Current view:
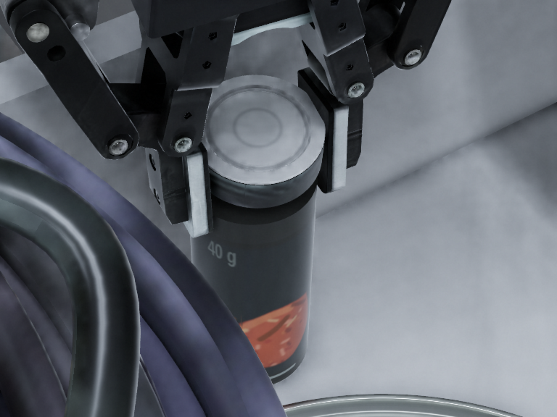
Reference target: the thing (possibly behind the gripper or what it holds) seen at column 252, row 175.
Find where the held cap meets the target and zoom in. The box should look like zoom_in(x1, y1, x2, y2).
zoom_in(120, 20, 340, 240)
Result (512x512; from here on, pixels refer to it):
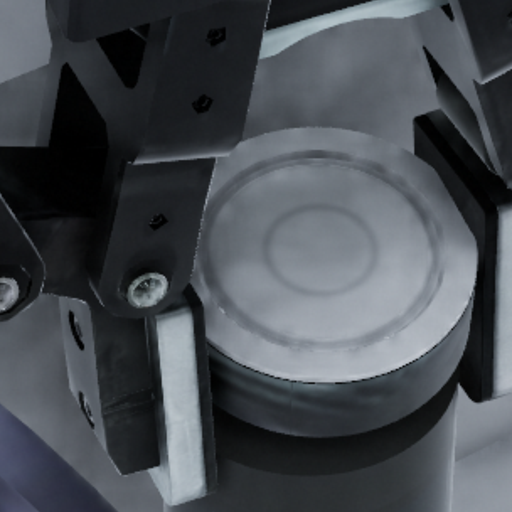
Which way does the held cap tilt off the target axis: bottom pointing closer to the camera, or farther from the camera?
Farther
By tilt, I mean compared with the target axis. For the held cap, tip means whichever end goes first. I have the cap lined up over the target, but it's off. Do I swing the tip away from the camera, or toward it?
Toward the camera.
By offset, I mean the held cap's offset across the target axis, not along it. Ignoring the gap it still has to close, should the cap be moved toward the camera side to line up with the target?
Yes
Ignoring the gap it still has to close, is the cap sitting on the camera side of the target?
No
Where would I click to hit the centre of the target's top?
[308, 361]
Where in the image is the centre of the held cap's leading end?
[316, 309]
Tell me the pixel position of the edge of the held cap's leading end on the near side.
[315, 437]
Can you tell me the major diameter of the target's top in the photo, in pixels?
301 px
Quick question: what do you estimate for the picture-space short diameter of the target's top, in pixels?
220 px
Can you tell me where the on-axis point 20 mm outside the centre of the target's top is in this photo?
[308, 254]
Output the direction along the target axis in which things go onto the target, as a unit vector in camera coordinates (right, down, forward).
[-0.02, 0.66, 0.75]
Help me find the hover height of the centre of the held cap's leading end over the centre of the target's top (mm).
8.6 mm
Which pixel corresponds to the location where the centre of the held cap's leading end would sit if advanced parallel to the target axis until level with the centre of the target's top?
[316, 354]
